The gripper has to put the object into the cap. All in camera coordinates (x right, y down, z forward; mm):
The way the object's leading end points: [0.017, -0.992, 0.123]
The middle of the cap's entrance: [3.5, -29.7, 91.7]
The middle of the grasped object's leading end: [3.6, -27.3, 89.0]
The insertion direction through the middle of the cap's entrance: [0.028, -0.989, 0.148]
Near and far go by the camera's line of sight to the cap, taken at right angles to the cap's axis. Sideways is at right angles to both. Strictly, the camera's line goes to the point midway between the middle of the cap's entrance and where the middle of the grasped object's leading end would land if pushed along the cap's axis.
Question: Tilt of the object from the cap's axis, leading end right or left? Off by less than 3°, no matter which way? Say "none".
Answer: none
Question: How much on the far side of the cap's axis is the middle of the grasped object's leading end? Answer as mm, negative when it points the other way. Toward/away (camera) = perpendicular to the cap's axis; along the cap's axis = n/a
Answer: -2.3
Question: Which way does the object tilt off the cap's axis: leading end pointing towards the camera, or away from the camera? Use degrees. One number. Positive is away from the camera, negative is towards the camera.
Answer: -1
